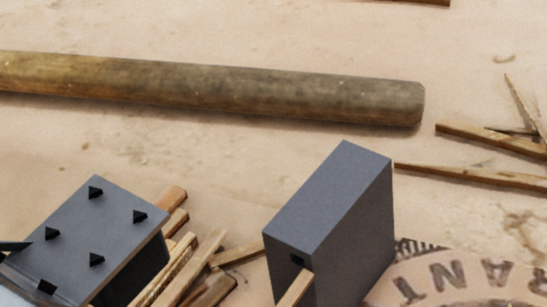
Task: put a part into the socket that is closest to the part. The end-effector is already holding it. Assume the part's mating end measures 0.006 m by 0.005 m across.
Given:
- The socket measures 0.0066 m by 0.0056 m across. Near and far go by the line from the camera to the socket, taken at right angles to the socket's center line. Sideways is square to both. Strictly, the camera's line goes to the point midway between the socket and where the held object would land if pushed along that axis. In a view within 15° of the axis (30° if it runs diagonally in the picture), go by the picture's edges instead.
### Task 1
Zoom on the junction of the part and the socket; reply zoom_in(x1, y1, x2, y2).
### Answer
zoom_in(240, 207, 340, 307)
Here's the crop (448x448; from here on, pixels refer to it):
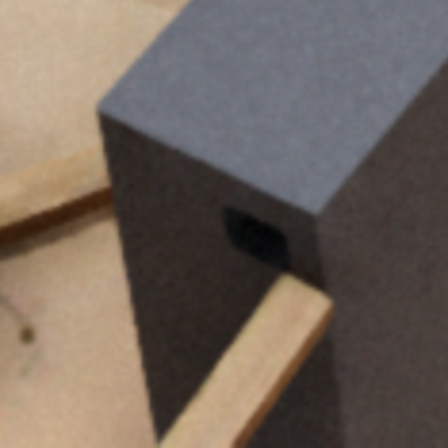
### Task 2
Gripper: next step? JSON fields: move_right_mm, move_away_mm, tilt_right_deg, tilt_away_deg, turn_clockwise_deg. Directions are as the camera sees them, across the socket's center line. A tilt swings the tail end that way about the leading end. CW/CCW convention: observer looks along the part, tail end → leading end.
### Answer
{"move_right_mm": -6.3, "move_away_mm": 2.5, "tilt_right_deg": -5, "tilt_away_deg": -11, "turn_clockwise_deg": -8}
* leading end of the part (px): (308, 295)
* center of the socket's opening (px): (256, 238)
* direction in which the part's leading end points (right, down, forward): [0.56, -0.74, 0.37]
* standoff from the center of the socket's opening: 2.3 mm
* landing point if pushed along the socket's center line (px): (323, 276)
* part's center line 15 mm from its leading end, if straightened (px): (203, 421)
